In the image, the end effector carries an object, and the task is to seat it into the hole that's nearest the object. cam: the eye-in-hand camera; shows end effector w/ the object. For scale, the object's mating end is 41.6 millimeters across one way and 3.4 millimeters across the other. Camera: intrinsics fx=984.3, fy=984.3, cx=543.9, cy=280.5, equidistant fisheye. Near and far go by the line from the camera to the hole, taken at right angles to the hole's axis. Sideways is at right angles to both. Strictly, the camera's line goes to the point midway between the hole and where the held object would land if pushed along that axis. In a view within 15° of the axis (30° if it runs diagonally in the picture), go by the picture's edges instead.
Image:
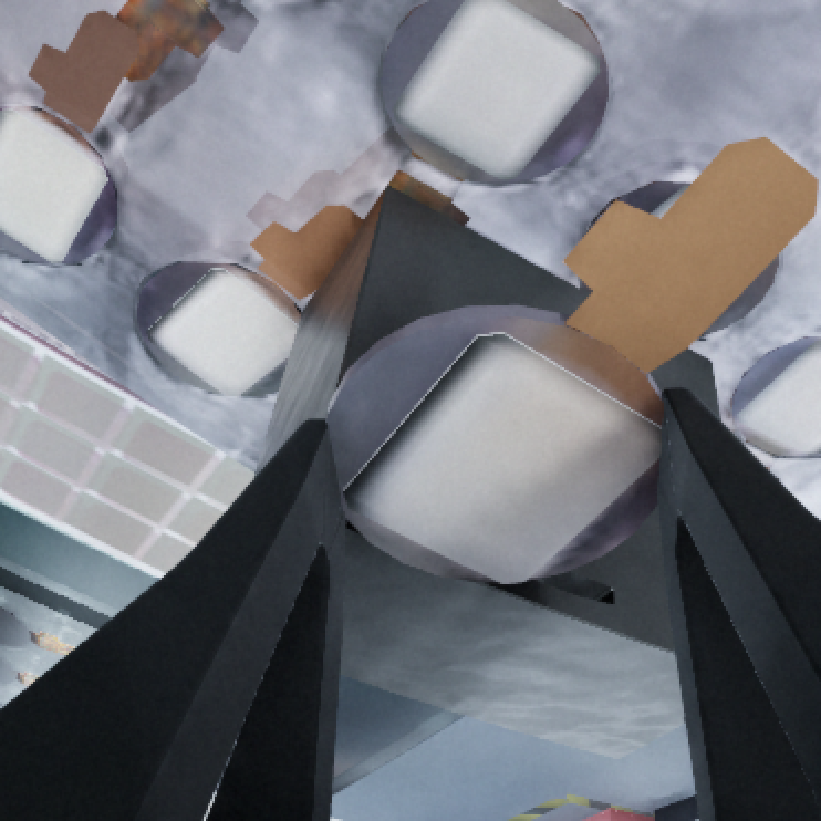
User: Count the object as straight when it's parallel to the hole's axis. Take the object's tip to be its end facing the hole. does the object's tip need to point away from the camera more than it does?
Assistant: yes

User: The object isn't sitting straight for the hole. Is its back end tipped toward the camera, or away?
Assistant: Away

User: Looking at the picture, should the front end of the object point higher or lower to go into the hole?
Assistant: higher

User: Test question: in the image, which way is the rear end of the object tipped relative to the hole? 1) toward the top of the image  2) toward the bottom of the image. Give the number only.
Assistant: 1

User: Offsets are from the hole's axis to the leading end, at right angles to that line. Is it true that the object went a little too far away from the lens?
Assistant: No

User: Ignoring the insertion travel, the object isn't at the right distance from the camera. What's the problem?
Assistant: It's too close to the camera.

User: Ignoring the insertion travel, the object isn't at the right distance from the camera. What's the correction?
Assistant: Move it farther from the camera.

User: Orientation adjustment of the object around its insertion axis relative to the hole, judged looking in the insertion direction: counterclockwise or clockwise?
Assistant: counterclockwise

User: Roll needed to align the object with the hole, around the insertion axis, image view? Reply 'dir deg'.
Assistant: ccw 1.6

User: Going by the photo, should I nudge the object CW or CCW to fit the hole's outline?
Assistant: Nudge it 1.6° CCW.
